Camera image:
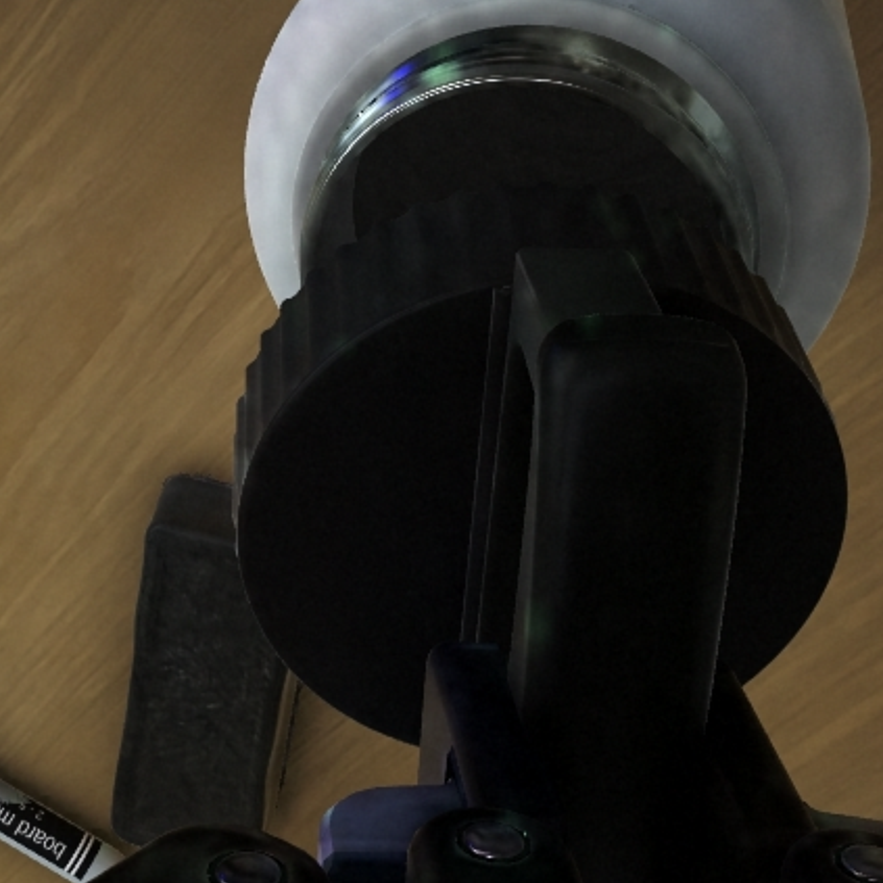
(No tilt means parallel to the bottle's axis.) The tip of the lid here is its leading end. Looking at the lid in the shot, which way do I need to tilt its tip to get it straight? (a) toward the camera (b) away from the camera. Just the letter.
b
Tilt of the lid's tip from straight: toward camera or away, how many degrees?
Toward, 3°
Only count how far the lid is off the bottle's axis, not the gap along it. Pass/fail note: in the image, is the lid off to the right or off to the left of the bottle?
Off to the right
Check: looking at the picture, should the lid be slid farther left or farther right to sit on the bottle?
Farther left
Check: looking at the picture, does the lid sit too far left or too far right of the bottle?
Too far right
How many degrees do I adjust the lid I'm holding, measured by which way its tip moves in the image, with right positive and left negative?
14°
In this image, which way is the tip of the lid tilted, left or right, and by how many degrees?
Left, 14 degrees
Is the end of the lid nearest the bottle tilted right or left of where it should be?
left
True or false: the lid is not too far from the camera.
False
